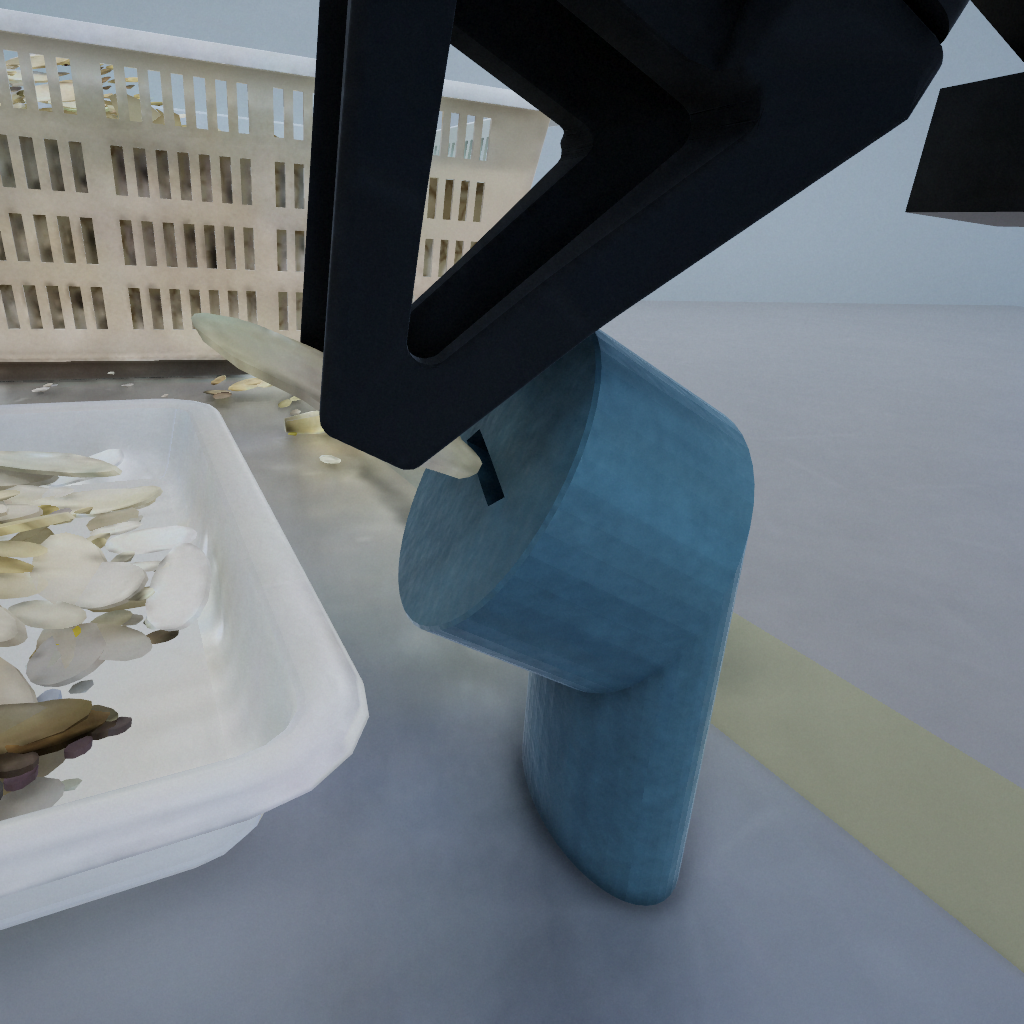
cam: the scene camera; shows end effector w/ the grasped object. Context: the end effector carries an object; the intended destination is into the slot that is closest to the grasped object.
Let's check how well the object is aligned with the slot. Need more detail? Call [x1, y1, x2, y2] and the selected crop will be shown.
[20, 160, 540, 680]
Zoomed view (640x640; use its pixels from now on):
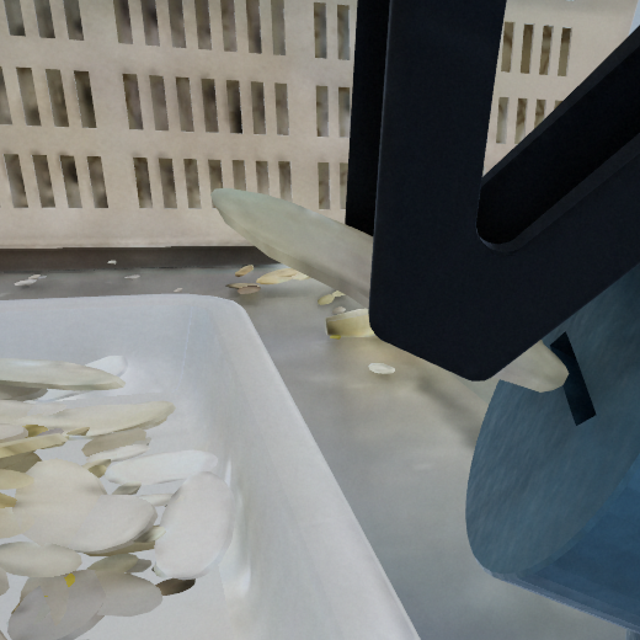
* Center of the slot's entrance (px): (570, 376)
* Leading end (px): (563, 372)
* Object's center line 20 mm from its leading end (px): (435, 308)
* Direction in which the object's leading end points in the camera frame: [0.78, 0.37, 0.51]
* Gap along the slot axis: 1.3 mm
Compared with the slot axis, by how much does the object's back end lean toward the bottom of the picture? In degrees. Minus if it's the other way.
1
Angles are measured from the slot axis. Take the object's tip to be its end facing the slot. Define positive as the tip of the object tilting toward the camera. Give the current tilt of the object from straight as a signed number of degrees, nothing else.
-5
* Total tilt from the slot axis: 5 degrees
